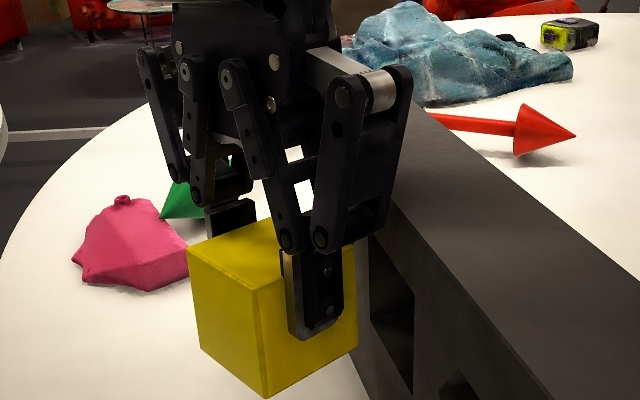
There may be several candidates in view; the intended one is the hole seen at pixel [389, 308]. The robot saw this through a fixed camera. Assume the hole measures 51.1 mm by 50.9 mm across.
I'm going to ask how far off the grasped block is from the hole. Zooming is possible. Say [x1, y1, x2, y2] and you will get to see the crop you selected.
[150, 50, 500, 400]
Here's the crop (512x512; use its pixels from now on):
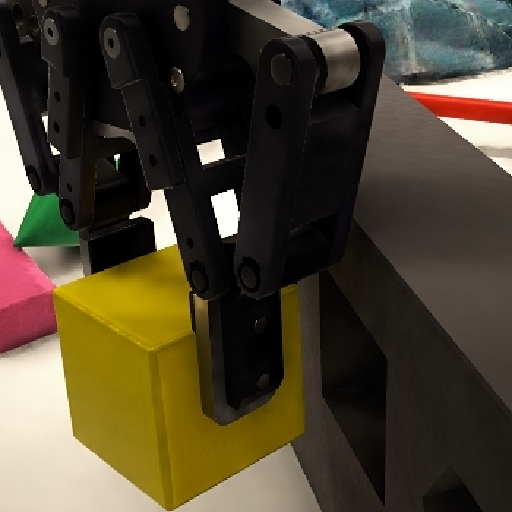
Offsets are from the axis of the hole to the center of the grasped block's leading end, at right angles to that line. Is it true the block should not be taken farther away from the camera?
Yes
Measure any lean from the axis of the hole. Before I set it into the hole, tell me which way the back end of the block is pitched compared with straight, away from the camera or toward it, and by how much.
Toward the camera by 23°
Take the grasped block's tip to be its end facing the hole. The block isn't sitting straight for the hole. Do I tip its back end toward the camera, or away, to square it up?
Away
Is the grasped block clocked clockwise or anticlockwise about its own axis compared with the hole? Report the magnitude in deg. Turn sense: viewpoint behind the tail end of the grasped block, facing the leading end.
Anticlockwise, 6°
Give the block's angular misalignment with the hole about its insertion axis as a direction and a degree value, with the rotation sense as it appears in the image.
anticlockwise 6 deg
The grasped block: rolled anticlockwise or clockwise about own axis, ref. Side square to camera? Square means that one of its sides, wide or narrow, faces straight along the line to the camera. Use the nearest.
Clockwise
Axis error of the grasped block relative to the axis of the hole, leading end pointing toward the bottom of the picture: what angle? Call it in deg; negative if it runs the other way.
-12
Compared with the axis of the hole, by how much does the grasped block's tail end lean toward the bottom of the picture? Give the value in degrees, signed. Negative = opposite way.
12
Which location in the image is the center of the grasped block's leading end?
(248, 333)
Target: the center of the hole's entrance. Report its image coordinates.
(350, 378)
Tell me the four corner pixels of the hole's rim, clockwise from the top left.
(318, 257), (387, 358), (384, 509), (321, 394)
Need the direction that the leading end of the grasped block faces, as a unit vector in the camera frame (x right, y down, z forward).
[0.76, -0.28, 0.59]
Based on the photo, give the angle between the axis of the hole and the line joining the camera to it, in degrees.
74°
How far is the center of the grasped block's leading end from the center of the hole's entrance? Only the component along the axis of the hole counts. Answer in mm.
21.8 mm
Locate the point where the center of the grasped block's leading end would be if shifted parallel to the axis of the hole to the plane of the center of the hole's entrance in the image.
(317, 318)
